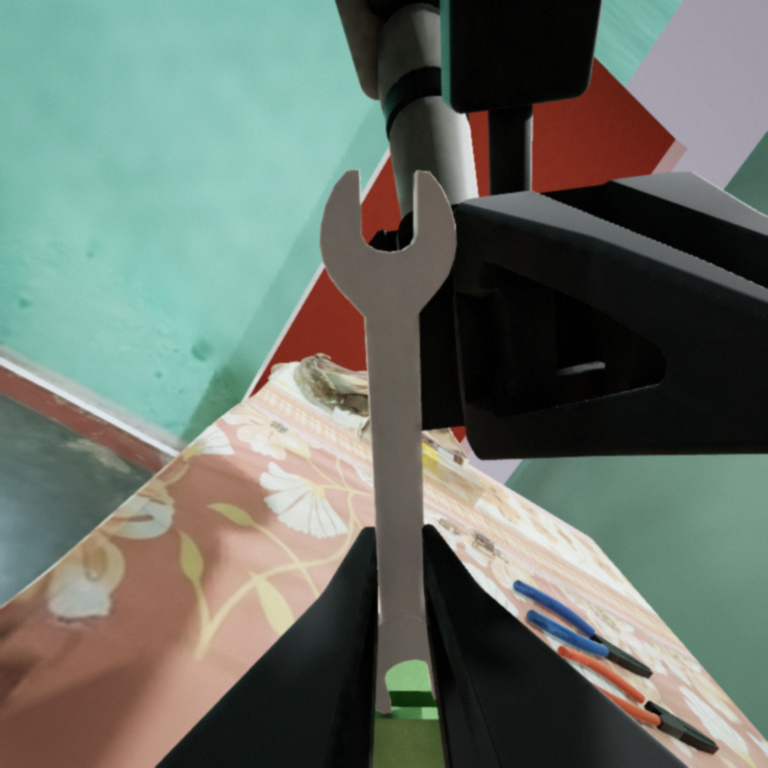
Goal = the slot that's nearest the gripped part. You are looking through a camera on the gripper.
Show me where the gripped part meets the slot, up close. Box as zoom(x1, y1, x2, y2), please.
zoom(150, 338, 580, 768)
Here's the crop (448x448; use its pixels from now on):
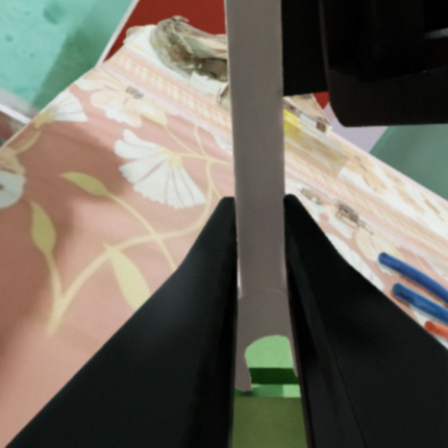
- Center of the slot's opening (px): [300, 376]
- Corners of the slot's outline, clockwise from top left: [247, 367], [350, 368], [355, 385], [247, 384]
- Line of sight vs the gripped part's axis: 39 degrees
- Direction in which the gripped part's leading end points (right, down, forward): [0.05, 0.97, 0.24]
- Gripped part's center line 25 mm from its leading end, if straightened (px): [268, 297]
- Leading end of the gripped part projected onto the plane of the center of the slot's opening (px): [266, 386]

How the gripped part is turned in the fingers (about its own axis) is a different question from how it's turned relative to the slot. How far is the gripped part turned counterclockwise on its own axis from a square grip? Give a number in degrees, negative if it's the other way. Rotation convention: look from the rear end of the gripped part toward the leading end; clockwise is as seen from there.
10

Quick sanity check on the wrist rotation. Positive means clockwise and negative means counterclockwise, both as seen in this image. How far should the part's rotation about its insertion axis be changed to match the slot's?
10°

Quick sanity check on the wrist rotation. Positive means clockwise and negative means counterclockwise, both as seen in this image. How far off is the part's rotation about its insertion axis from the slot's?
-10°

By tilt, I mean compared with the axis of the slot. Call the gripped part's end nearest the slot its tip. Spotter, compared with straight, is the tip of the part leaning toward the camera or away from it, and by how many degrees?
Away from the camera, 6°

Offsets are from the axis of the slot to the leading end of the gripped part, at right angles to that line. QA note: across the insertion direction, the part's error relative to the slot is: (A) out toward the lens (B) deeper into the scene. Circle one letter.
A

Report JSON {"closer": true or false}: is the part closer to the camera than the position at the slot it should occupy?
{"closer": true}

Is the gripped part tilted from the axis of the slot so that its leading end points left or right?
Right

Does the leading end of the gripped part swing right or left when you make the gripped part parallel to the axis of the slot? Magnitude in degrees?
3 degrees left
